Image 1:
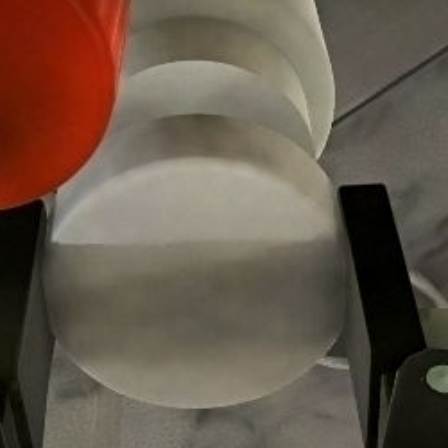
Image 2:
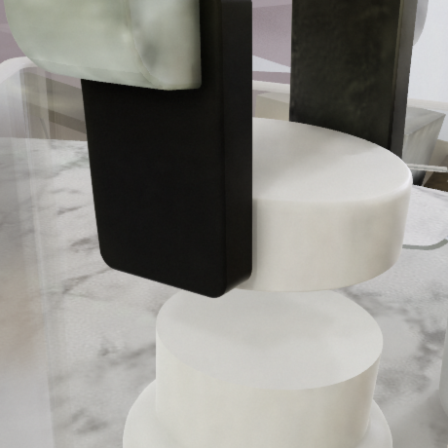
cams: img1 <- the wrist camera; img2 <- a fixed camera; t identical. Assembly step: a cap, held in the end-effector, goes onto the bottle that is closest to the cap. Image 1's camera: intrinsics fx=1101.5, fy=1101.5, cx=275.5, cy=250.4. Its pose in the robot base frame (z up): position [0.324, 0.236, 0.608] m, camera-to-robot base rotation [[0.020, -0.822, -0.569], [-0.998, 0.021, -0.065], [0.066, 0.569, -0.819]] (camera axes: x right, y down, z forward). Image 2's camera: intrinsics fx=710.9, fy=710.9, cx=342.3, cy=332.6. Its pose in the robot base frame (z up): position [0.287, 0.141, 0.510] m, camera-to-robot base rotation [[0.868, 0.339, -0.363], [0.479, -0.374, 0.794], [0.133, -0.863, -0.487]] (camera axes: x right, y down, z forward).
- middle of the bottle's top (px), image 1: x=196, y=170
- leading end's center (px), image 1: x=197, y=243
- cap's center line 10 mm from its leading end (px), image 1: x=198, y=281
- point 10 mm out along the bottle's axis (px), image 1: x=197, y=202
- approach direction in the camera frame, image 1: [-0.07, -0.57, 0.82]
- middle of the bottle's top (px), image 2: x=272, y=324
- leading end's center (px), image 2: x=265, y=231
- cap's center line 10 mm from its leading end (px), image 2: x=269, y=174
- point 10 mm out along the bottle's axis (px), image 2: x=277, y=274
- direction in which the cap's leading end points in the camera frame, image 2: [-0.13, 0.86, 0.49]
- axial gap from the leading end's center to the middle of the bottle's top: 17 mm
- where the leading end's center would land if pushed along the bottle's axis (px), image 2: x=257, y=318
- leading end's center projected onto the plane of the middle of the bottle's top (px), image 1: x=196, y=187

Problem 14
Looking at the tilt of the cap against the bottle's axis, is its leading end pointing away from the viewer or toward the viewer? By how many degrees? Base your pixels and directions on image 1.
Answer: 0°

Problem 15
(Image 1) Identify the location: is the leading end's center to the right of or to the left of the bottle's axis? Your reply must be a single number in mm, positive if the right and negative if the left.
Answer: 0

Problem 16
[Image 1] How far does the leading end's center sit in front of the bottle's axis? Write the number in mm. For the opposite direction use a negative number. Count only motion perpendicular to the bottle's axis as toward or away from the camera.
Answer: -3

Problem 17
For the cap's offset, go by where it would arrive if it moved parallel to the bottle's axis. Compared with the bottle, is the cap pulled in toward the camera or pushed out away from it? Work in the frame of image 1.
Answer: Pushed out

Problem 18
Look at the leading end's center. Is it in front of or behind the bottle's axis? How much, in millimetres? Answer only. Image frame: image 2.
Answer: behind, 2 mm

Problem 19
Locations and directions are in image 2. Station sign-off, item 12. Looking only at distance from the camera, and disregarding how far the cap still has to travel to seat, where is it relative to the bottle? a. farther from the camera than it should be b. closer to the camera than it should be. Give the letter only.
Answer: a

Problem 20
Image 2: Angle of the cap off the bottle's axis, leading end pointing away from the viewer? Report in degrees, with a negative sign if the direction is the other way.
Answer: 0
